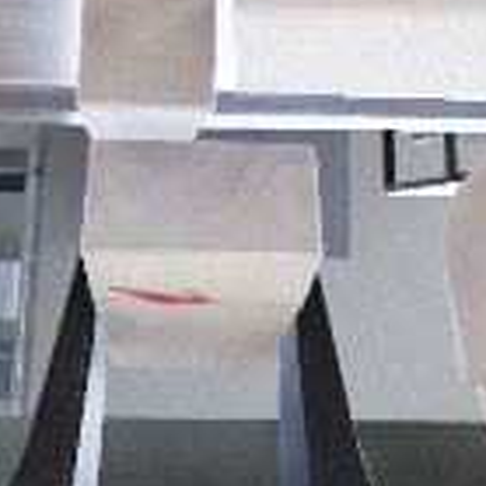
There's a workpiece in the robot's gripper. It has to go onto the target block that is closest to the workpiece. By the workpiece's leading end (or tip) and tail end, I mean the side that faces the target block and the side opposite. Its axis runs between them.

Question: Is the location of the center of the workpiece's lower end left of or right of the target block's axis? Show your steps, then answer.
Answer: Leading end at [196, 223], target block at [141, 136]
Gap along the axis ≈ 11.4 mm
Pushed straight on, it lands at [198, 148]
Its miss has a component of 57.1 px right
Scale that way ≈ 6.74 px/mm
Offset = 57.1 / 6.74 = 8.5 mm
Answer: right
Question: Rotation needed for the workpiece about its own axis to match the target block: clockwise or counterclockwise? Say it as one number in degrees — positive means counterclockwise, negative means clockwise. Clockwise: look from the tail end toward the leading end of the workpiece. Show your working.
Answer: Across its leading end, its midline runs from [102, 219] to [290, 227]
Matched to the target block, that would run from [102, 217] to [289, 229]
So it's rolled about 4° counterclockwise
Answer: -4
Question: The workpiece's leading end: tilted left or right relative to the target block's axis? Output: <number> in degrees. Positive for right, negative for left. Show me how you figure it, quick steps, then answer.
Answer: Leading end at [196, 223]
10 mm back along its center line: [193, 288]
If it were straight, that would be at [194, 291]
The difference has a component of 1.4 px left
At about 6.66 px/mm, that's 1.4 / 6.66 = 0.2 mm
Its tail end leans asin(0.2 / 10) = 1° that way, so its leading end points right
Answer: 1
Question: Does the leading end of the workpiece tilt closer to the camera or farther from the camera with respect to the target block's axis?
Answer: farther
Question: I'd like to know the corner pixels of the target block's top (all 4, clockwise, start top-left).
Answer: [71, 106], [219, 111], [184, 155], [93, 152]
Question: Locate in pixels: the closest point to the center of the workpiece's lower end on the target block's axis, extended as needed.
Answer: [137, 221]
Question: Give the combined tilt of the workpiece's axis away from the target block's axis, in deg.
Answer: 20°
